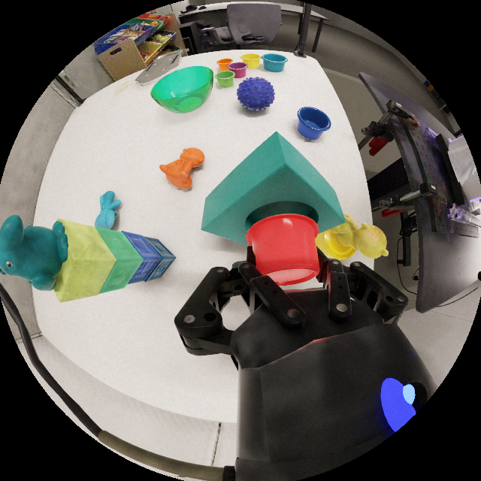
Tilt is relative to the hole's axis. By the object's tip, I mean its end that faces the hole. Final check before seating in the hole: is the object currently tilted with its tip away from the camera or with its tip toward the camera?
It is tilted with its tip 3° away from the camera.
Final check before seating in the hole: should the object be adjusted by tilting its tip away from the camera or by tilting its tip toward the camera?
It should be adjusted by tilting its tip 3° toward the camera.
